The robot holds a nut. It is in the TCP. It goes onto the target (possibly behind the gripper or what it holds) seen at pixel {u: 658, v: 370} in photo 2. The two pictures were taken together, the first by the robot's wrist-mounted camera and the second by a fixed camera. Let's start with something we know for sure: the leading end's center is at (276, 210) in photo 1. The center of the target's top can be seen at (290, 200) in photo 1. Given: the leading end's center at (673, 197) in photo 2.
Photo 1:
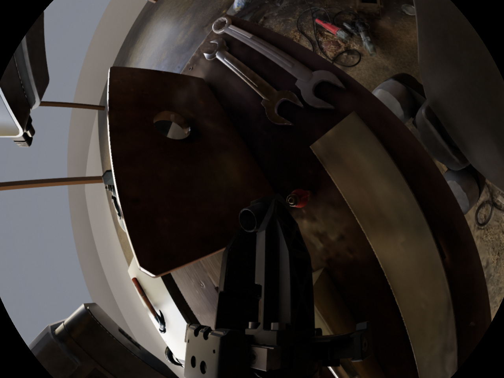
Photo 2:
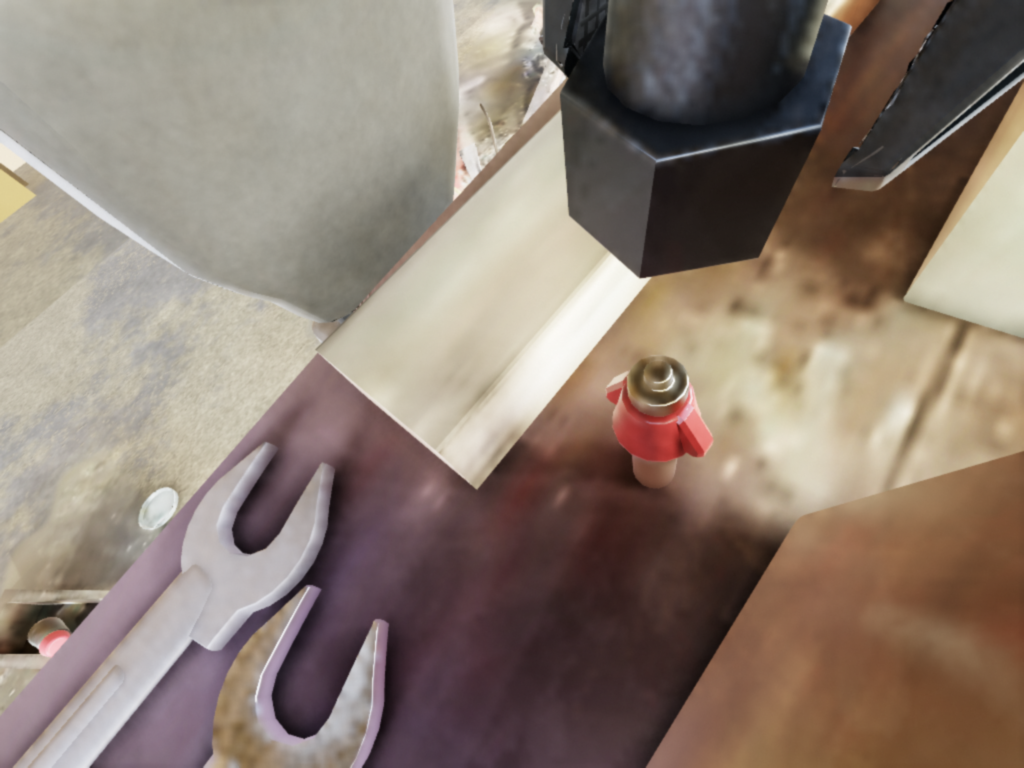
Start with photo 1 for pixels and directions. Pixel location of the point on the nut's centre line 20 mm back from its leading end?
(258, 216)

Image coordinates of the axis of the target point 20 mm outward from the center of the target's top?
(280, 204)

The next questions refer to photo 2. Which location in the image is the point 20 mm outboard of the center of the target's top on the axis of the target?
(661, 297)

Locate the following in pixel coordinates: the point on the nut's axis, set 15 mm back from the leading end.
(699, 69)

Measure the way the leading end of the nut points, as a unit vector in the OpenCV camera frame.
[0.17, 0.40, 0.90]

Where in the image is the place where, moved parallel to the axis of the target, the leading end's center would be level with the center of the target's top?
(663, 351)

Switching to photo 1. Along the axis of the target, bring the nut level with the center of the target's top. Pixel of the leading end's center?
(294, 204)

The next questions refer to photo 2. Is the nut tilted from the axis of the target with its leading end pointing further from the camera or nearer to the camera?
Further

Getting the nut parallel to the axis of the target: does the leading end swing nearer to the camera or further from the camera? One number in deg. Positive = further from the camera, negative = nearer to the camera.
-5

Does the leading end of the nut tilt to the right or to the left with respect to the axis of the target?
Left

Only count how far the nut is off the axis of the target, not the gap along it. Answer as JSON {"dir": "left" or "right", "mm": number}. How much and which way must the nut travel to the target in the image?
{"dir": "left", "mm": 1}

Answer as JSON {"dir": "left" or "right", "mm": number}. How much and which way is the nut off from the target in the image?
{"dir": "right", "mm": 1}

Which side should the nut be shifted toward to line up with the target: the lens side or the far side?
the lens side

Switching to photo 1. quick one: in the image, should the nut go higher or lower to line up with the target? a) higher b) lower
a

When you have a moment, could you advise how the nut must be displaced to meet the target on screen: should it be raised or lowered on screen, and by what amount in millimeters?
Raised, 4 mm
